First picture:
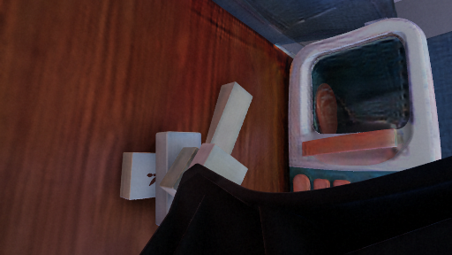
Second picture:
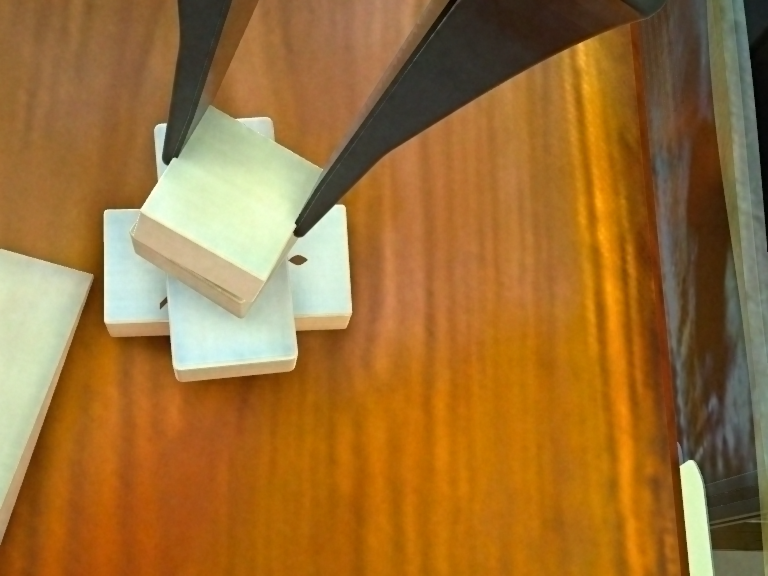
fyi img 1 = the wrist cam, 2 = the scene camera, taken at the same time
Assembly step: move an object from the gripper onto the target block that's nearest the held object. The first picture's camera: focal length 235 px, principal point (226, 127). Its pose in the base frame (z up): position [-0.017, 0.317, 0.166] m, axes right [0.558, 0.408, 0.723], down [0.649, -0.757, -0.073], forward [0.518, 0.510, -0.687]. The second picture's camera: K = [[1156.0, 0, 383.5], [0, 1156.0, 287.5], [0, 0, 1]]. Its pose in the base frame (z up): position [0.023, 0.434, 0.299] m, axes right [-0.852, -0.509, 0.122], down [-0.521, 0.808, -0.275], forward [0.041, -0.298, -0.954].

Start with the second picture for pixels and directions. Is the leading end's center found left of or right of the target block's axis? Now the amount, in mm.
right, 0.2 mm
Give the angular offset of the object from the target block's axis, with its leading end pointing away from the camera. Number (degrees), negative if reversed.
-4
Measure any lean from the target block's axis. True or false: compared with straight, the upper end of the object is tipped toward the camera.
False
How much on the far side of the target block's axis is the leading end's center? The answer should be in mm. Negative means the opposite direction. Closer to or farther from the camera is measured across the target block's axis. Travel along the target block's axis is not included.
-3.0
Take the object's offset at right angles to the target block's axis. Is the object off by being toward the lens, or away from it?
Toward the lens, 3.0 mm.
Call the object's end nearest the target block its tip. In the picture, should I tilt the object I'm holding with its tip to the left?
No
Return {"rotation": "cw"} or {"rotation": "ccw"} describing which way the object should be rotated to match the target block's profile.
{"rotation": "cw"}
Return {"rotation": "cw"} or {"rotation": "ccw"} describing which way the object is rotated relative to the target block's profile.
{"rotation": "ccw"}
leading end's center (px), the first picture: (207, 175)
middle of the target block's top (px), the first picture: (200, 179)
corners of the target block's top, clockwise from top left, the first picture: (196, 145), (224, 172), (204, 213), (171, 188)
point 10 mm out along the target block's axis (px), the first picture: (211, 181)
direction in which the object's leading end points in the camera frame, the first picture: [-0.57, 0.03, 0.82]
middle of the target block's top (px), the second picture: (222, 215)
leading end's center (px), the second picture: (223, 217)
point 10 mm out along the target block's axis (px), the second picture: (222, 199)
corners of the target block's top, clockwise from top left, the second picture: (202, 128), (316, 197), (244, 305), (126, 232)
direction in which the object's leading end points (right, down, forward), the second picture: [-0.31, 0.34, 0.89]
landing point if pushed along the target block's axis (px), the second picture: (223, 227)
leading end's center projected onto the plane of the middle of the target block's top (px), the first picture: (200, 175)
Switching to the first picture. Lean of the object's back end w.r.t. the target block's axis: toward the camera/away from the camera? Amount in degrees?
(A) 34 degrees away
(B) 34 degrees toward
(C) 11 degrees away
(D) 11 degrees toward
D
